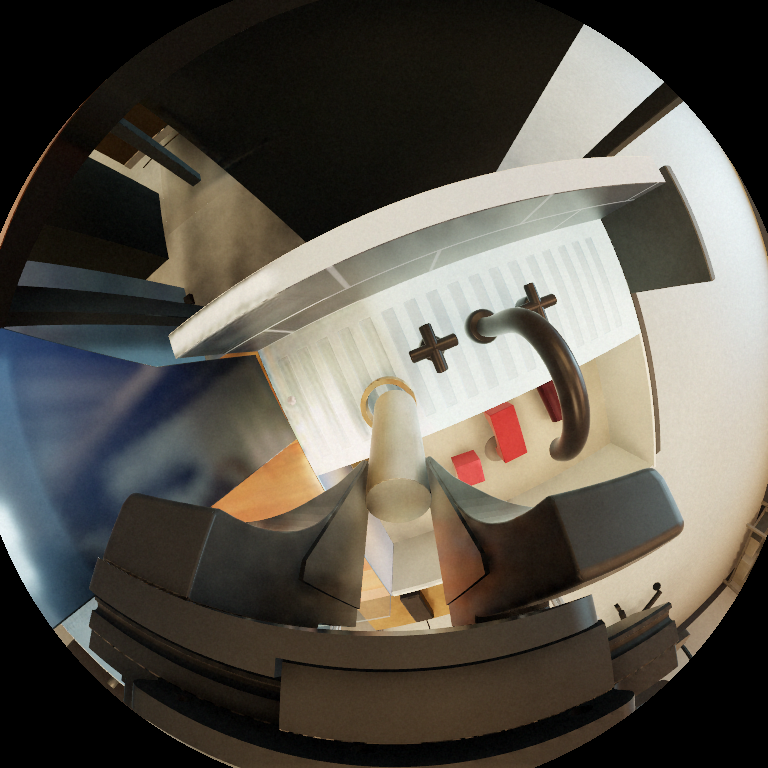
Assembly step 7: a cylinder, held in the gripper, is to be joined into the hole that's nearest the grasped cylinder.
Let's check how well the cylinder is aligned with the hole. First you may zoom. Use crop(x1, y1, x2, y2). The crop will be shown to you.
crop(280, 350, 480, 550)
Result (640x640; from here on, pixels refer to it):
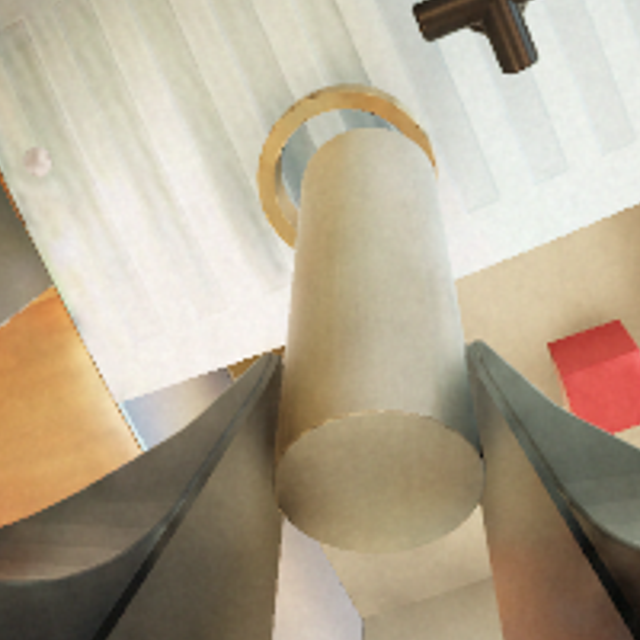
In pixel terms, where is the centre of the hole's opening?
(347, 181)
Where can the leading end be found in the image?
(369, 187)
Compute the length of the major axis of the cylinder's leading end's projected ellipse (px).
134
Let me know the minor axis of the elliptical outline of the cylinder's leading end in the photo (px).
118
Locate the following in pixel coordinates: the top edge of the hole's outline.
(347, 108)
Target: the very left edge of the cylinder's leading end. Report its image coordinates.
(301, 188)
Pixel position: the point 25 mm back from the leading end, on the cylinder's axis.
(371, 248)
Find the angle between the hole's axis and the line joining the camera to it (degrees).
12.8
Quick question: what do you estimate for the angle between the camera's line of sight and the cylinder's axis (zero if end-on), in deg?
28.0
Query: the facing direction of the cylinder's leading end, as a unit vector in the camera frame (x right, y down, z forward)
[0.02, -0.39, 0.92]
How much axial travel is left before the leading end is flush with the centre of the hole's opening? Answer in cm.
Can't tell exactly when looking along the axis: probably 0 to 1.9 cm. A look from the side would settle it.
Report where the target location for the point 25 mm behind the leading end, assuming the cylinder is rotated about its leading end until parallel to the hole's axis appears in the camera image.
(368, 217)
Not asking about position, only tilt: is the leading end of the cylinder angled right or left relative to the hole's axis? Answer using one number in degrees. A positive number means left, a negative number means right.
1.6
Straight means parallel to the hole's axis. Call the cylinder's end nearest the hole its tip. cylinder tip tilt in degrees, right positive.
-1.6
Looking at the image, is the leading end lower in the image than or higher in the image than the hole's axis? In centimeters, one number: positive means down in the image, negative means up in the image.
0.0
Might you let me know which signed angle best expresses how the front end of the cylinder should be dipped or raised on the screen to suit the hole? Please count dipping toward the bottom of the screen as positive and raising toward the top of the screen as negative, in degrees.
+14.9°
